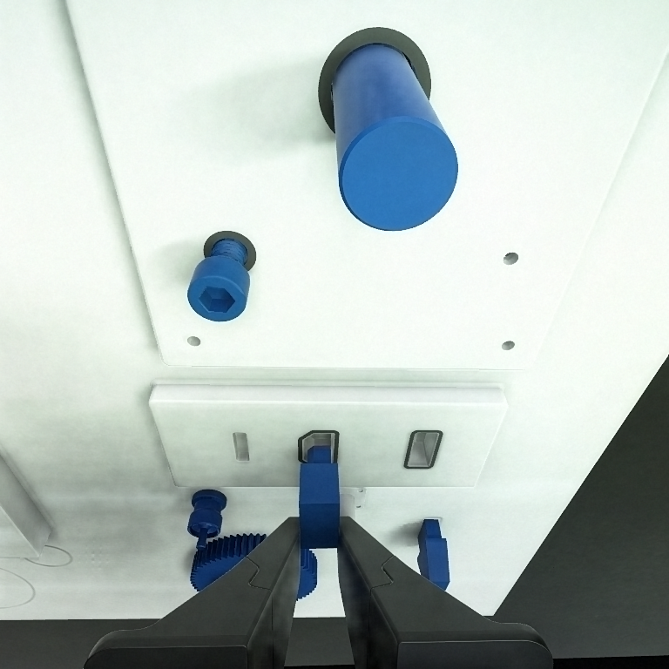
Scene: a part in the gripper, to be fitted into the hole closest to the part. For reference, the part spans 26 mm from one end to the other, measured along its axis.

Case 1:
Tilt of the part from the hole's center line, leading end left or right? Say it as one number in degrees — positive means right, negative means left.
0

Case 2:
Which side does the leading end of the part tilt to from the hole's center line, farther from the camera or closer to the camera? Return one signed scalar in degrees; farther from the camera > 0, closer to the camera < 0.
10

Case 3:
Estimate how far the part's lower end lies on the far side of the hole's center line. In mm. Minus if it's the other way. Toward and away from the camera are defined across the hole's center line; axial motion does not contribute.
1.7

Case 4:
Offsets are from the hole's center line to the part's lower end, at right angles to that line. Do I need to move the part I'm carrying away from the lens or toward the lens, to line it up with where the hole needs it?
I need to move it toward the lens.
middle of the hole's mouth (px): [318, 450]
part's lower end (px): [319, 463]
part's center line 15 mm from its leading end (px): [319, 497]
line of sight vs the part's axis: 46°
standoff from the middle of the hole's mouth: 4.0 mm
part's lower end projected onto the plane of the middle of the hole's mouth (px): [319, 453]
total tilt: 10°
